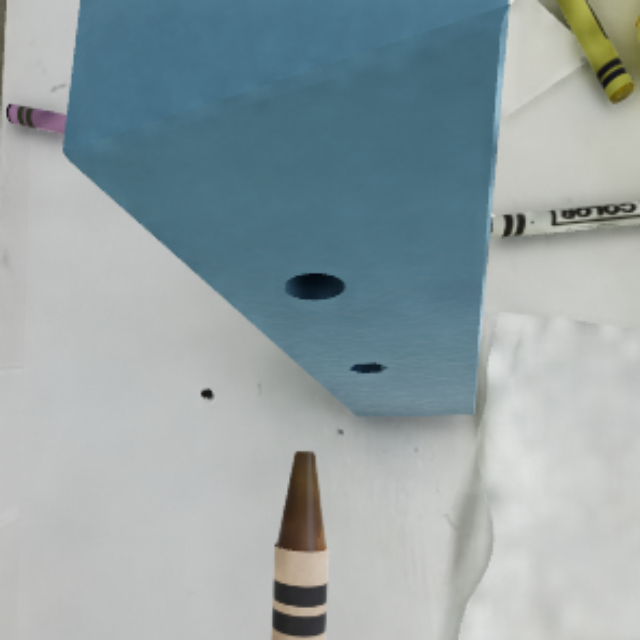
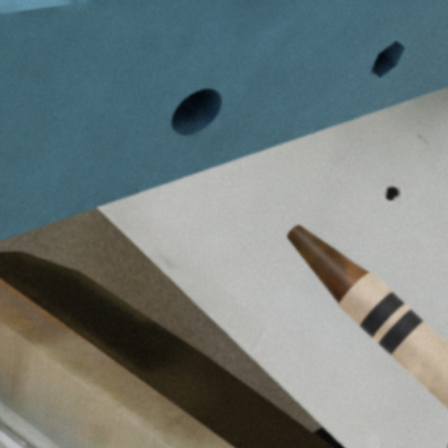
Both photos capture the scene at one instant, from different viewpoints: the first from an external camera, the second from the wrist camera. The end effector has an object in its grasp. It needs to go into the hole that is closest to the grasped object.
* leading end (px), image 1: (304, 451)
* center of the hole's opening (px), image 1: (314, 287)
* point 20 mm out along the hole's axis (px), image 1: (309, 413)
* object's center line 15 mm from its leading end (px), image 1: (301, 555)
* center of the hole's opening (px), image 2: (197, 112)
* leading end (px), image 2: (292, 230)
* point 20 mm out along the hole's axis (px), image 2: (277, 199)
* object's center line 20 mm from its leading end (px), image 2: (384, 316)
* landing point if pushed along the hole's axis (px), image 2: (185, 114)
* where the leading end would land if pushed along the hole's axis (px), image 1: (311, 281)
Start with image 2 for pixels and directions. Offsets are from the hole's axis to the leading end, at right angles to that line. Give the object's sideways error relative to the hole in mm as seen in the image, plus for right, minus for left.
-1.6 mm
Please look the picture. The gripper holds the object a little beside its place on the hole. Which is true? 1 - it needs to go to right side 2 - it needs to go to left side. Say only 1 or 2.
1
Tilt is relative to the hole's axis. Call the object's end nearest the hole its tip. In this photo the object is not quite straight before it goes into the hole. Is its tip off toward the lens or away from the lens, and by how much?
Toward the lens, 6°
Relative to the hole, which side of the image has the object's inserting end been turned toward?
Left
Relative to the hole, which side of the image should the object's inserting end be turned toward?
Right
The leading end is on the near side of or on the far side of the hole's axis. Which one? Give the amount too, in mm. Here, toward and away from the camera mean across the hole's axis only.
near side, 1.6 mm
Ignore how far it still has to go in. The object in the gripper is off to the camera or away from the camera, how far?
To the camera, 1.6 mm.
